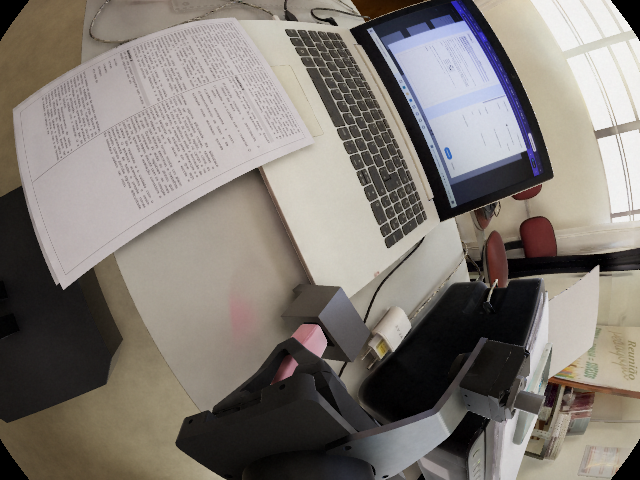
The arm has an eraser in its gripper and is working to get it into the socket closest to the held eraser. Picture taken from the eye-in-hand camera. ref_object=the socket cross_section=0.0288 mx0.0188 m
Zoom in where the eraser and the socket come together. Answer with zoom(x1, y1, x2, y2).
zoom(250, 310, 350, 410)
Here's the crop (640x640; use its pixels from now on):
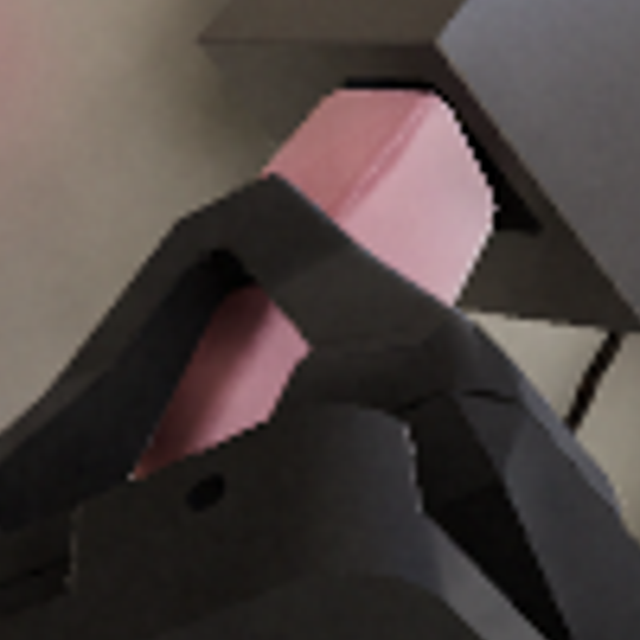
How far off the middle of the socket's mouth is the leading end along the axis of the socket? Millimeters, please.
3.7 mm
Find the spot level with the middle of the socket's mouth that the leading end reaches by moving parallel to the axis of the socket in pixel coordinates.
(437,119)
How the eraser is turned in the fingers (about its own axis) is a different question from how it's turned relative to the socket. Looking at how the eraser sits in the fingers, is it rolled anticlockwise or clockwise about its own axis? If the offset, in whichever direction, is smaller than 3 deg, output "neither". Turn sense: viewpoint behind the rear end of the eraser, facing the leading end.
Clockwise
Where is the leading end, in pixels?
(421,140)
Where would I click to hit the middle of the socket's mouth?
(442,157)
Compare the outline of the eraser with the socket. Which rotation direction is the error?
Clockwise
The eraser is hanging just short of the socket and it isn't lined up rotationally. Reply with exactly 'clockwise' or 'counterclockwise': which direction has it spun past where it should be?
clockwise
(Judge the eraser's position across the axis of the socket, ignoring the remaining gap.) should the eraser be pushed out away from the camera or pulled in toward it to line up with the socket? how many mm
pushed out away from the camera, 8.0 mm
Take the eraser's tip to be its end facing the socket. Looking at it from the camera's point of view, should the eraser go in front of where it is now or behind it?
behind
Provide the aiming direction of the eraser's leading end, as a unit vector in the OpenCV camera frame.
[0.43, -0.47, 0.77]
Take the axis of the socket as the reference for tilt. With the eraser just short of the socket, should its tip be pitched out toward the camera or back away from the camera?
Out toward the camera
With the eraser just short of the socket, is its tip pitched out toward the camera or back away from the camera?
Back away from the camera
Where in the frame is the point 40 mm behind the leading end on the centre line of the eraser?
(261,389)
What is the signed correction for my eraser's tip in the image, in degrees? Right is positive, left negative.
4°
